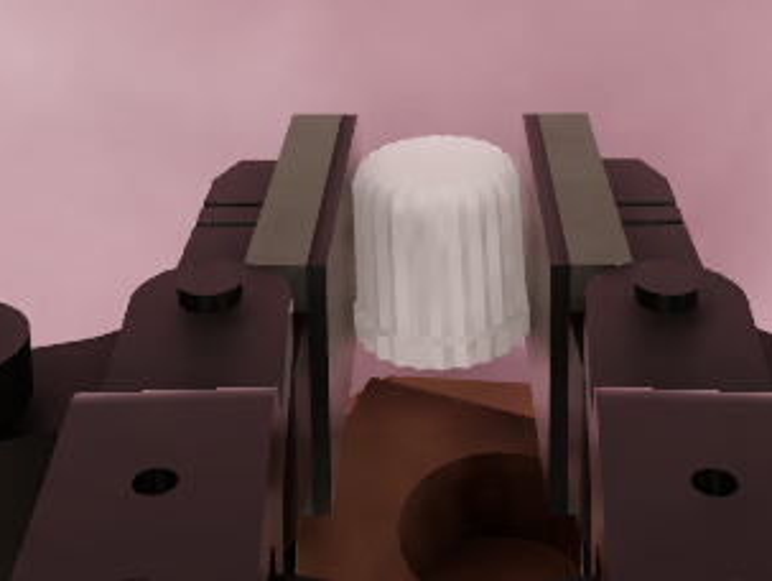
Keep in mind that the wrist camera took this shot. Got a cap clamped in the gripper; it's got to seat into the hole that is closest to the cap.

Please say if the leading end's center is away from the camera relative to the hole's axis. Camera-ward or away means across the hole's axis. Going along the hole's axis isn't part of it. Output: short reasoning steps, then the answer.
Leading end at (443, 324), hole at (499, 526)
Gap along the axis ≈ 9.0 mm
Pushed straight in, it lands at (446, 398)
Its miss has a component of 129.7 px away from the camera
Scale that way ≈ 7.74 px/mm
Offset = 129.7 / 7.74 = 16.8 mm
So: yes
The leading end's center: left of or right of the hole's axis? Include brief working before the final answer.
Leading end at (443, 324), hole at (499, 526)
Gap along the axis ≈ 9.0 mm
Pushed straight in, it lands at (446, 398)
Its miss has a component of 48.5 px left
Scale that way ≈ 10.53 px/mm
Offset = 48.5 / 10.53 = 4.6 mm
So: left
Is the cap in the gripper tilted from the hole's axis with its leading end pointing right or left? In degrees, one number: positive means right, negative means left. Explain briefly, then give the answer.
Leading end at (443, 324)
10 mm back along its center line: (438, 228)
If it were straight, that would be at (439, 237)
The difference has a component of 1.1 px left
At about 10.36 px/mm, that's 1.1 / 10.36 = 0.1 mm
Its rear end leans asin(0.1 / 10) = 1° that way, so its leading end points right
So: +1
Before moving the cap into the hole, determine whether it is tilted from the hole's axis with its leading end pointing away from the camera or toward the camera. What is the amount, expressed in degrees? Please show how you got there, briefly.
If it were straight, the cap would be seen about 52° from end-on
It's seen about 62° from end-on
Its rear end leans 62 - 52 = 10° away from the camera, so its leading end points toward the camera
So: 10° toward
